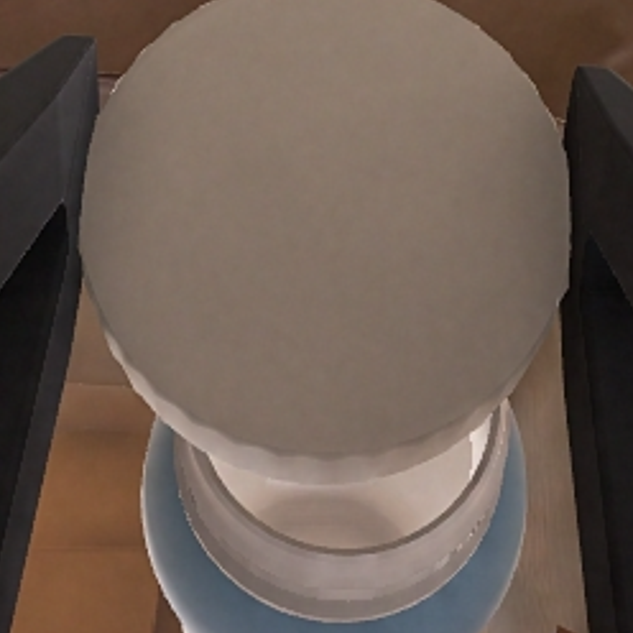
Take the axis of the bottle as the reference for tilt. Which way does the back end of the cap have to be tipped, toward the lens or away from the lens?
Away from the lens
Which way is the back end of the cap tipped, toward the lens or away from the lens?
Toward the lens
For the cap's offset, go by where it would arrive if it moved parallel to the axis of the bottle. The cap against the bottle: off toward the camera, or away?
away
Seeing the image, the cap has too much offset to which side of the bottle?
The left
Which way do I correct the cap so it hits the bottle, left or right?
right
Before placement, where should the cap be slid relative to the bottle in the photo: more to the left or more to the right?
It should be slid more to the right.
